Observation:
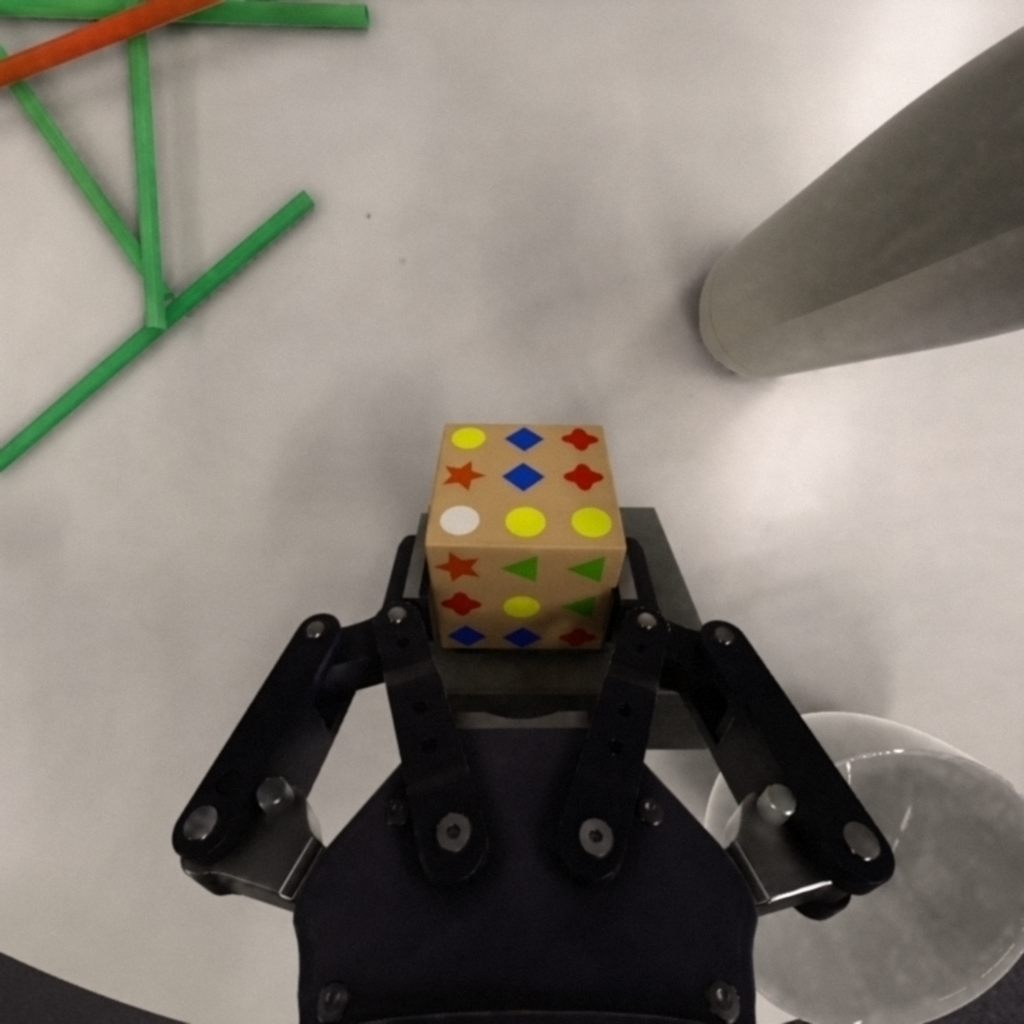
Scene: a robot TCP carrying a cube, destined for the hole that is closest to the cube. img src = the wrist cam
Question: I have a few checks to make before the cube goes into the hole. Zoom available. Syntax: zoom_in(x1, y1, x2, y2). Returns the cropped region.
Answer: zoom_in(310, 360, 730, 780)
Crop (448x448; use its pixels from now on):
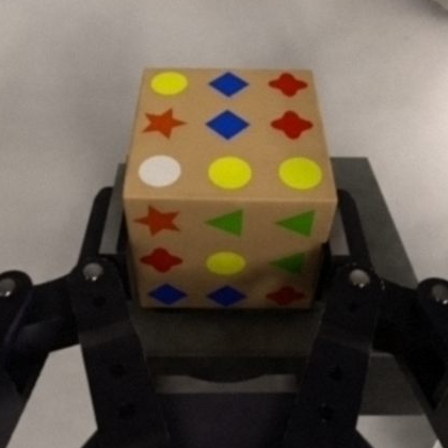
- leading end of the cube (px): [225, 240]
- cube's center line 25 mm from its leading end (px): [225, 193]
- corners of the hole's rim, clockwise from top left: [161, 200], [299, 201], [322, 313], [149, 313]
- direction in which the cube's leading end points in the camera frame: [0.00, 0.69, 0.72]
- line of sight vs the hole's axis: 45 degrees
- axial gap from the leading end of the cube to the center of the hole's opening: 0.008 m
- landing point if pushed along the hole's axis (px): [224, 256]
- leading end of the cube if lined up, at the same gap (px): [233, 235]
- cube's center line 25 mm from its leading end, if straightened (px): [227, 183]
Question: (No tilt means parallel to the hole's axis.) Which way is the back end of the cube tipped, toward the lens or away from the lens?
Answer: Toward the lens
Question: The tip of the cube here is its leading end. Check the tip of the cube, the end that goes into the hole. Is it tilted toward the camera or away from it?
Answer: Away from it
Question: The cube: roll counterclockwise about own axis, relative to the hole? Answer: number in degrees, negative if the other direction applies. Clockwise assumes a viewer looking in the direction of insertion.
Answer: -1
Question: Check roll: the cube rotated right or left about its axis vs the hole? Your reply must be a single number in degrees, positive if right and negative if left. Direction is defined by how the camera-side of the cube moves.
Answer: -1
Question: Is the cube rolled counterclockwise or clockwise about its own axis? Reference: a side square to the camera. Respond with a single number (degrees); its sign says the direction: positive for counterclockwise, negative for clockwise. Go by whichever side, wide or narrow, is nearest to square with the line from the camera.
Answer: 1
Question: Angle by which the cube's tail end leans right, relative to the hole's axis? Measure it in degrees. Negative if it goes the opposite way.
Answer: -1
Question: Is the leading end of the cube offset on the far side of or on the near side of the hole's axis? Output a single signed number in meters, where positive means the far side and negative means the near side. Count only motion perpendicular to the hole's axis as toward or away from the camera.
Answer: -0.003
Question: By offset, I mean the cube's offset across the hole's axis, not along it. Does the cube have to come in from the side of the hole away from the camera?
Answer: No
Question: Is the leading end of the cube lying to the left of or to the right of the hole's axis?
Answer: left
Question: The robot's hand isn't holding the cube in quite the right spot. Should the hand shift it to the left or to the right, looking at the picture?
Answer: It should shift it to the right.
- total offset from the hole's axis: 0.004 m
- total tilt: 11 degrees
